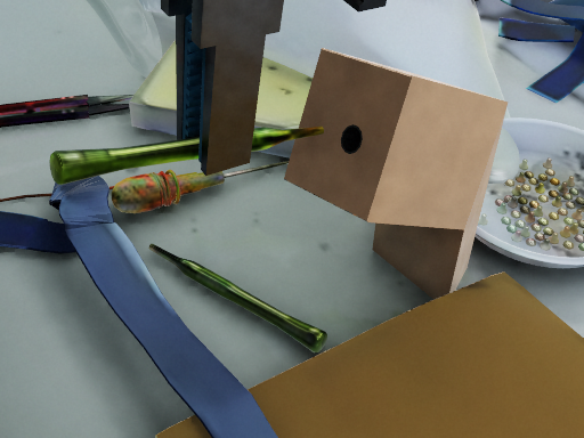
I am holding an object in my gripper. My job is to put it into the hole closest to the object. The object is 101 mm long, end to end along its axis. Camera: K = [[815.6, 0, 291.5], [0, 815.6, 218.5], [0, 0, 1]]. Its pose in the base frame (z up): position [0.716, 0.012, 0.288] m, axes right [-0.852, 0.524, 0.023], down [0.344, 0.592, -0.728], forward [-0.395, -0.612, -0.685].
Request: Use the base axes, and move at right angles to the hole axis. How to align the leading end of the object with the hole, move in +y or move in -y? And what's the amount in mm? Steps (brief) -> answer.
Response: Move down in the image ≈ 1.4 mm, along [0.44, 0.42, -0.79]
Move away from the camera ≈ -2.4 mm, along [0.20, -0.91, -0.37]
y: 1.4 × 0.42 + -2.4 × -0.91 = 2.8 mm
So: 2.8 mm +y
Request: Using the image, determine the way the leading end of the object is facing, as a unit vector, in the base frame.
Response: [-0.97, -0.01, -0.23]
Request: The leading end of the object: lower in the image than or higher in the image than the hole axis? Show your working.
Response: Leading end at (321, 130), hole at (351, 139)
Gap along the axis ≈ 14.2 mm
Pushed straight in, it lands at (347, 134)
Its miss has a component of 3.6 px up in the image
Scale that way ≈ 2.64 px/mm
Offset = 3.6 / 2.64 = 1.4 mm
So: higher
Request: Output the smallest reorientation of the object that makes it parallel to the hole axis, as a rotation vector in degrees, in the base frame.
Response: [0, -16, 0]
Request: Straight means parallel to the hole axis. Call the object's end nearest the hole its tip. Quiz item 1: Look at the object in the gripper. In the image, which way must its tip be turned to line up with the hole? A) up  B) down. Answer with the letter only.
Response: B
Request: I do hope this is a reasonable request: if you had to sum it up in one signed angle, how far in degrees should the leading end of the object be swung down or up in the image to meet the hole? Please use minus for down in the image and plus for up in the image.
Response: -15°
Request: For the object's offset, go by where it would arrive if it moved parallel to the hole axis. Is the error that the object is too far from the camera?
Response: Yes
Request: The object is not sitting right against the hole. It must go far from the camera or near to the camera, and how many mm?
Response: Near to the camera, by 2.4 mm.
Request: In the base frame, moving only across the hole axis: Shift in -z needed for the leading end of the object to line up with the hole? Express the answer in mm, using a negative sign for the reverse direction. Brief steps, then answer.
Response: Move down in the image ≈ 1.4 mm, along [0.44, 0.42, -0.79]
Move away from the camera ≈ -2.4 mm, along [0.20, -0.91, -0.37]
z: 1.4 × -0.79 + -2.4 × -0.37 = -0.2 mm
So: 0.2
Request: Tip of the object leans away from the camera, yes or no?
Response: No
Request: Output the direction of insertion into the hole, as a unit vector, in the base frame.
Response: [-0.87, 0.00, -0.49]
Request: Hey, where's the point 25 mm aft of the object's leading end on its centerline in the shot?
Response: (264, 138)
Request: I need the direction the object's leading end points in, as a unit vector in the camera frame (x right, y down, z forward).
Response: [0.82, -0.18, 0.54]
